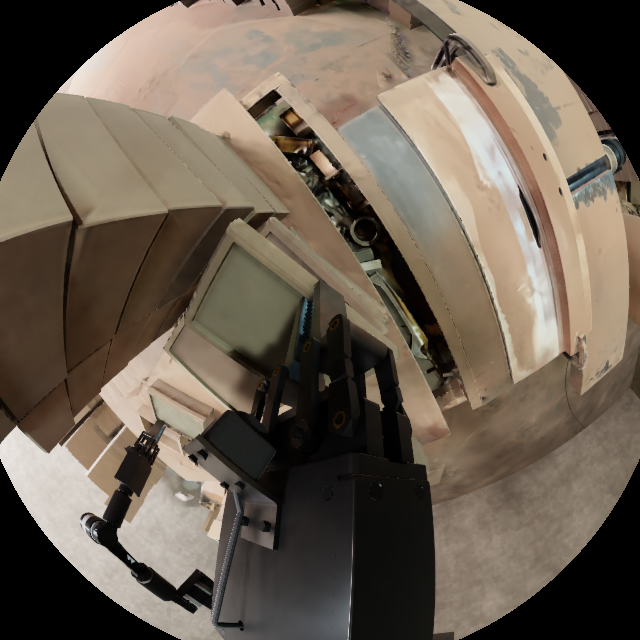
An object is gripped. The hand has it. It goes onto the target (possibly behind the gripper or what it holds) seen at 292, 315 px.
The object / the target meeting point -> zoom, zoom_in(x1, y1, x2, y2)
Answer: zoom_in(150, 110, 490, 450)
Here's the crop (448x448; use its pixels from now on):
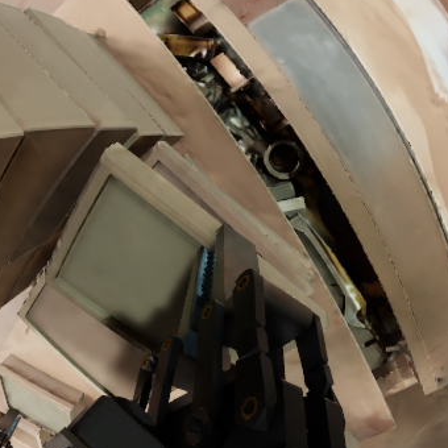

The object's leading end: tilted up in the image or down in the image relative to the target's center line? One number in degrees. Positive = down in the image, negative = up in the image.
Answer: -12

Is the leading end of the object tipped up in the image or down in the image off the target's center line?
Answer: Up

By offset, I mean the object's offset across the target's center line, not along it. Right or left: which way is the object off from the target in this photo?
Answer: It's off to the right.

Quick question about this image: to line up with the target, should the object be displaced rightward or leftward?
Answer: It should be displaced leftward.

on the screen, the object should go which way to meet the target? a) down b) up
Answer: a

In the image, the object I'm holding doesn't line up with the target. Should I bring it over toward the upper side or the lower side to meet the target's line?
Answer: lower

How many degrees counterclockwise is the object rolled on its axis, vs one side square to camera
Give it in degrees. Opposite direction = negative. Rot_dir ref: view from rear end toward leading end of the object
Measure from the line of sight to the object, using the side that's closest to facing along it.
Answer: -16

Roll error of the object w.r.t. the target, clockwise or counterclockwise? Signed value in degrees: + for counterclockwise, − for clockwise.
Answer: 1
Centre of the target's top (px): (187, 270)
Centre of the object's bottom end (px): (175, 291)
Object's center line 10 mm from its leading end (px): (171, 300)
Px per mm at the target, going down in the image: 1.1
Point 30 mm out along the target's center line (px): (177, 286)
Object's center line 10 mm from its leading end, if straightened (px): (170, 298)
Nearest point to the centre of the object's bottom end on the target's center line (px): (170, 296)
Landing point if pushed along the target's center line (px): (191, 266)
